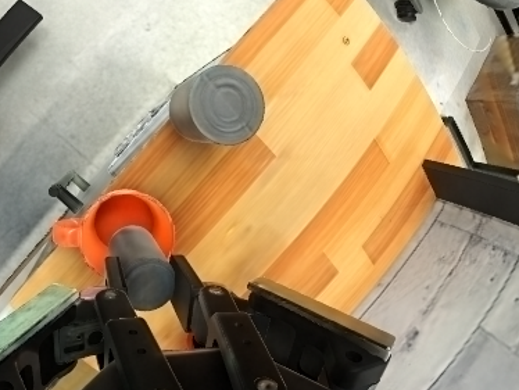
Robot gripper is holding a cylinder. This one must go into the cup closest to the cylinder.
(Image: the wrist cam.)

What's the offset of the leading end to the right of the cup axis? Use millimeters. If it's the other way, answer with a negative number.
1.5
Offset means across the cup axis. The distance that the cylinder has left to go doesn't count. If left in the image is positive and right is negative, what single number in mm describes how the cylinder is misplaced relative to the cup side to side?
-1.5 mm
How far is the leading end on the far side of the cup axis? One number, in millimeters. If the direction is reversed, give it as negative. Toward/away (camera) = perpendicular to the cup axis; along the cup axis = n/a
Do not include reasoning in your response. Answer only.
5.1
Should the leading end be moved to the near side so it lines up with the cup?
Yes
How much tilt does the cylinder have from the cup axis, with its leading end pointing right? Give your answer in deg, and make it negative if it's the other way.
-4
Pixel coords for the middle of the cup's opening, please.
(127, 239)
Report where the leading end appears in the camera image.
(131, 247)
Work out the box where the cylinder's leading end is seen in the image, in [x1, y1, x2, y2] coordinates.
[108, 225, 154, 269]
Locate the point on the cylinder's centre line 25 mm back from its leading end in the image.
(138, 263)
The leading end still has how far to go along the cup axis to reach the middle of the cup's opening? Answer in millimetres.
Hard to tell from this far: roughly 0 to 21 mm. A closer look would help.
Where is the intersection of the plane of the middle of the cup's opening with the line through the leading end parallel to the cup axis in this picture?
(131, 246)
